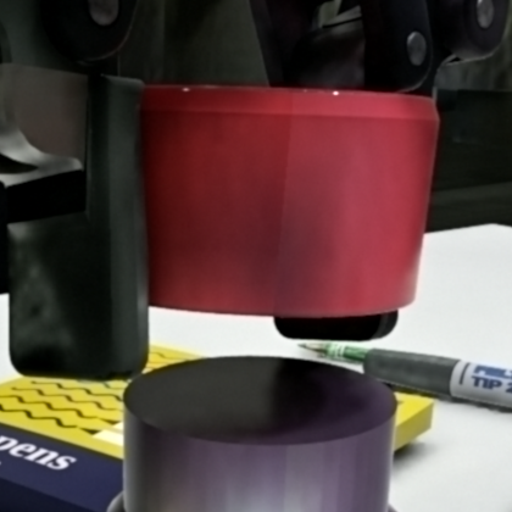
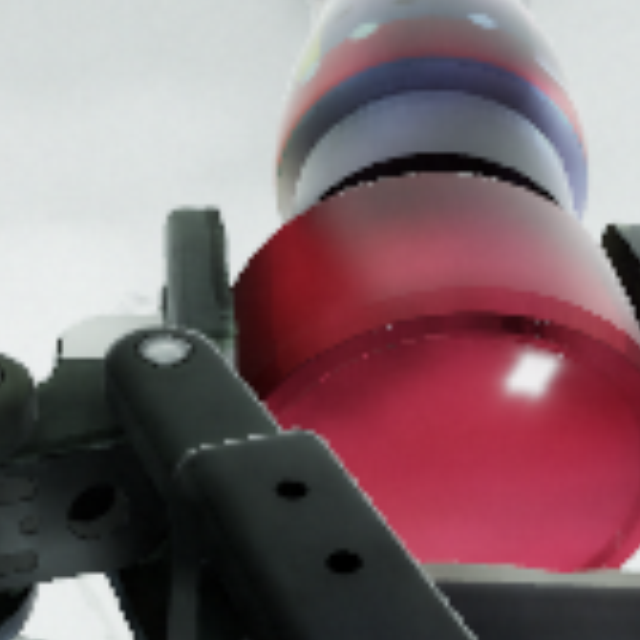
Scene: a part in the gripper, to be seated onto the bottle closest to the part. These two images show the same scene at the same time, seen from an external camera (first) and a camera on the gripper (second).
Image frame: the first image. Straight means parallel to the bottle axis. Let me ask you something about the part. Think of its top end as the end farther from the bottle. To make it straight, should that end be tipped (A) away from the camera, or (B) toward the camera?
B

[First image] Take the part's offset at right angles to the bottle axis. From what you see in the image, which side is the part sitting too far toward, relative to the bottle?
The left

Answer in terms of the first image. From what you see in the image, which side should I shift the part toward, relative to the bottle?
The right

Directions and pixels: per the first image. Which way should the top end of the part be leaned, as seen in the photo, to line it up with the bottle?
Left

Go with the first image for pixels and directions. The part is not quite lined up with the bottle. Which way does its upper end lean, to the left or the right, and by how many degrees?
To the right, 2°

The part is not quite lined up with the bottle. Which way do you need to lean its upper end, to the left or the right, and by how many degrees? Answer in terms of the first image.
To the left, 2°

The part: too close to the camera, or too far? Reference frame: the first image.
Too close

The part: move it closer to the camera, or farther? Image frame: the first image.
Farther

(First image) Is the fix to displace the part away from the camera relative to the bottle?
Yes
